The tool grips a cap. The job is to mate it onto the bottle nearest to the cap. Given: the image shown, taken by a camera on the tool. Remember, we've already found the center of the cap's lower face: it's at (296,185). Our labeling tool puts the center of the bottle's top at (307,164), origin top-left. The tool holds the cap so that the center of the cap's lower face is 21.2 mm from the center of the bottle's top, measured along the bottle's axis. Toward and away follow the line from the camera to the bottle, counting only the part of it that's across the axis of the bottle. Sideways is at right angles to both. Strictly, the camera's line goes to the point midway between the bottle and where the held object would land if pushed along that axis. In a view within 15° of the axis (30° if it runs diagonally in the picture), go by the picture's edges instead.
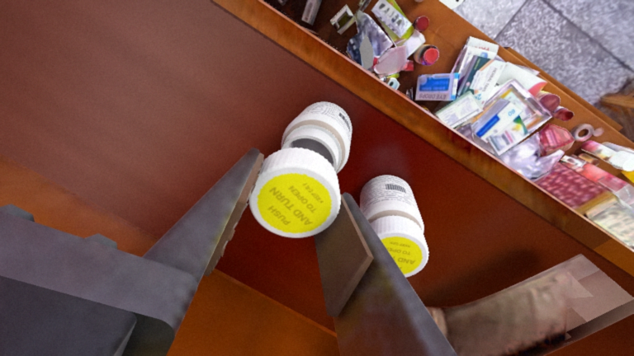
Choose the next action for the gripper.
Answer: Tilt the cap's tail end 10° left, pivoting on its leading end. Shift the cap 2 mm toward the camera. Then slide it straight on.

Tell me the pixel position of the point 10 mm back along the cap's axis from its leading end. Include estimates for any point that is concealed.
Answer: (295,198)

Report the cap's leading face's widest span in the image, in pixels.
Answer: 83 px

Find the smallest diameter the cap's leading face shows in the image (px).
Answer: 70 px

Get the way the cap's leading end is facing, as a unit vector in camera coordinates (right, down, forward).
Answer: [-0.01, -0.51, 0.86]

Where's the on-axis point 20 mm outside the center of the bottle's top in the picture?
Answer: (298,181)

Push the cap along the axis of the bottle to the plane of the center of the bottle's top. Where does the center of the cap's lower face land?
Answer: (306,166)
